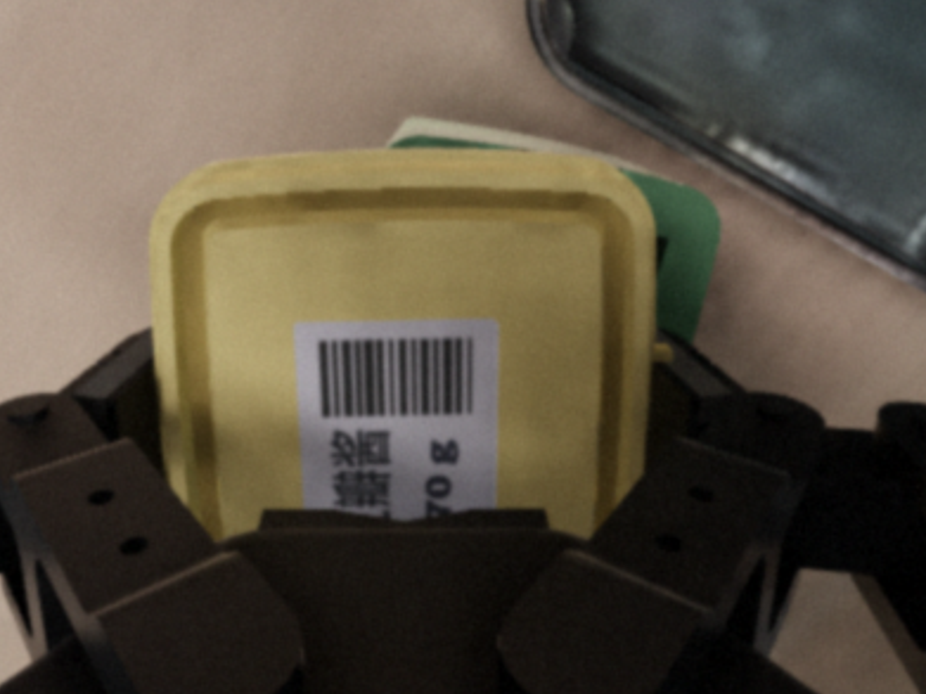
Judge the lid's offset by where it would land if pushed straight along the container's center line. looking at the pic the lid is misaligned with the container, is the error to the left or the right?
to the left
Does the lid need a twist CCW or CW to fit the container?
It needs an 11° twist CW.
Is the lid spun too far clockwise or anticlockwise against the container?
anticlockwise
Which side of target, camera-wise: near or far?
Near.
